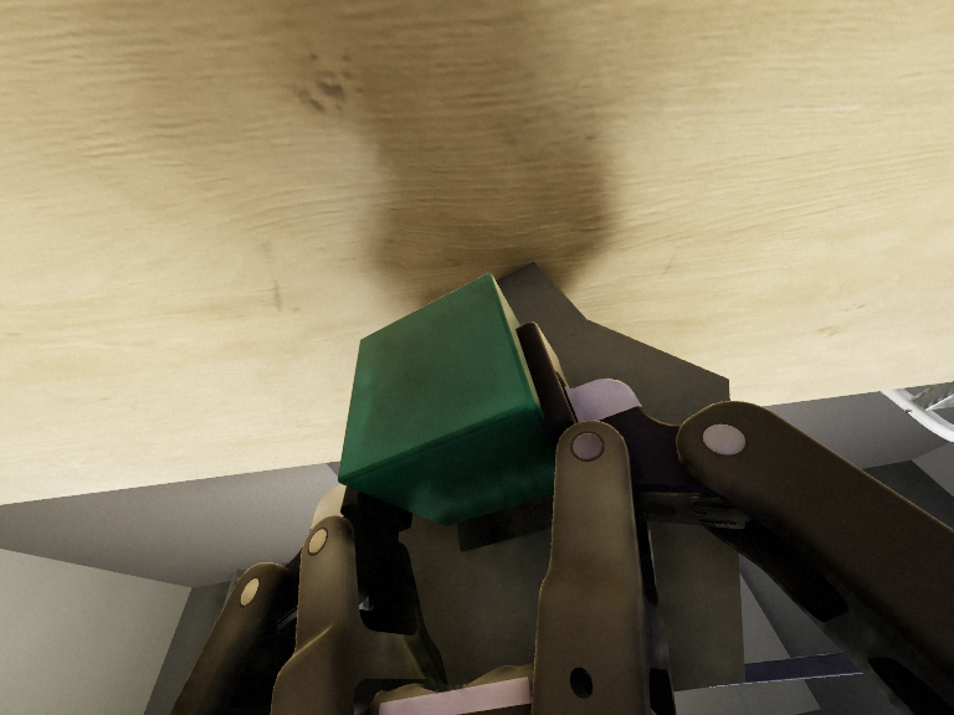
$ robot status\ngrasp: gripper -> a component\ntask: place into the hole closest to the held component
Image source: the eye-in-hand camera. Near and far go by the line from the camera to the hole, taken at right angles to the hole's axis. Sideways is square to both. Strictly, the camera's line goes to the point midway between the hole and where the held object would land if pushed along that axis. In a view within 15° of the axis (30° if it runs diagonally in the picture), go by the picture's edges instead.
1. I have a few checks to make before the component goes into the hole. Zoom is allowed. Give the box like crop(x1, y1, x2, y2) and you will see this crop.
crop(350, 250, 740, 640)
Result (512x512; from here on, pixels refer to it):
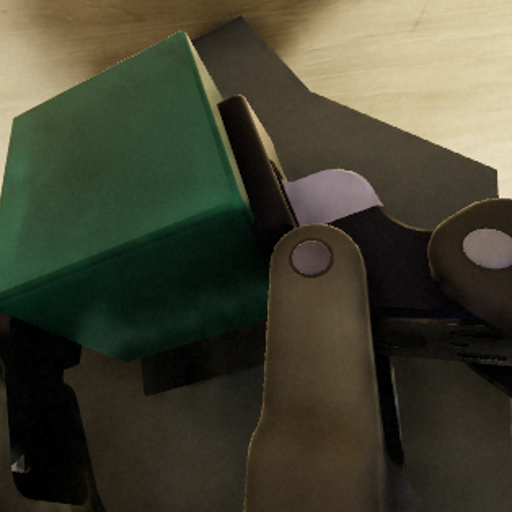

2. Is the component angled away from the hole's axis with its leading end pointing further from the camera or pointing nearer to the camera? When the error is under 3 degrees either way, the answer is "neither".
neither

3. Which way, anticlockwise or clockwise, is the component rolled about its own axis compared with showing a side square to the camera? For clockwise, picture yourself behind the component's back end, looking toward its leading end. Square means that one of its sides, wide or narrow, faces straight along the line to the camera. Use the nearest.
Clockwise
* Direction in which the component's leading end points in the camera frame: [0.45, 0.57, 0.69]
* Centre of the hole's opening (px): (216, 267)
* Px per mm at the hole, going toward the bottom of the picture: 3.4
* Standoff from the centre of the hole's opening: 9.2 mm
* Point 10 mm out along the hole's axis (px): (203, 254)
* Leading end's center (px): (194, 247)
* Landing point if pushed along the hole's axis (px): (206, 258)

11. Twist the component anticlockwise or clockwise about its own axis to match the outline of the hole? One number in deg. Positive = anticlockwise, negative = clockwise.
-1
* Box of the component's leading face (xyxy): [114, 148, 313, 366]

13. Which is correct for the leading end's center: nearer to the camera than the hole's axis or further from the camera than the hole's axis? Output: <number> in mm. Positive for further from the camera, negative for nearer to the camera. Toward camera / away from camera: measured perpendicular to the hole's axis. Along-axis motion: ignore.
+4.3

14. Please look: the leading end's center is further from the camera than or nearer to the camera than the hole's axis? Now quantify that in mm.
4.3 mm further
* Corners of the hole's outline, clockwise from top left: (128, 220), (276, 160), (351, 339), (143, 398)
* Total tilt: 1 degree
